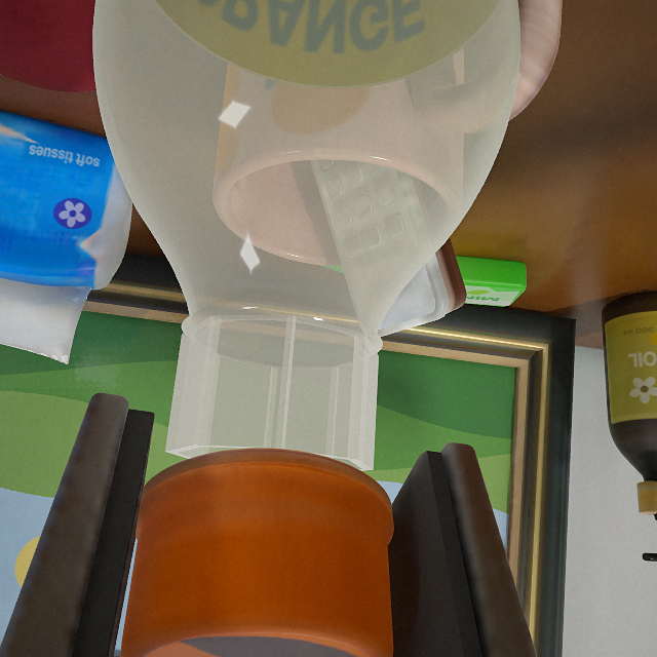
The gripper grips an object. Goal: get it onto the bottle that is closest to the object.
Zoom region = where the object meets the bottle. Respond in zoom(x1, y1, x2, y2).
zoom(70, 277, 450, 657)
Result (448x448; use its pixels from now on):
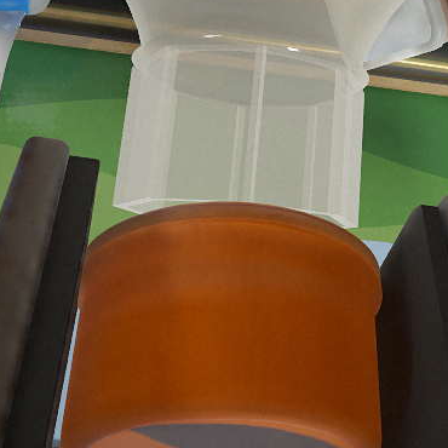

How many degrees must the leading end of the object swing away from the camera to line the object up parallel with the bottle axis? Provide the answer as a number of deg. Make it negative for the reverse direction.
-24

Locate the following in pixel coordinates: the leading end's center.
[231, 277]

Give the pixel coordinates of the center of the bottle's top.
[237, 217]

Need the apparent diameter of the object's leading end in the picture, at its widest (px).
299 px

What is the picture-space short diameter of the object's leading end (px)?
142 px

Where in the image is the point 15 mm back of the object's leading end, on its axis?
[224, 414]

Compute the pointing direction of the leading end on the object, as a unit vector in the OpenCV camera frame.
[-0.02, -0.74, 0.67]

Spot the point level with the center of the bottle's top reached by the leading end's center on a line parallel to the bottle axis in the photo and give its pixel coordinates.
[236, 218]

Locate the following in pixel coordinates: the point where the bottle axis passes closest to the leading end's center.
[231, 277]

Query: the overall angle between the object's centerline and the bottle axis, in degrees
25 deg
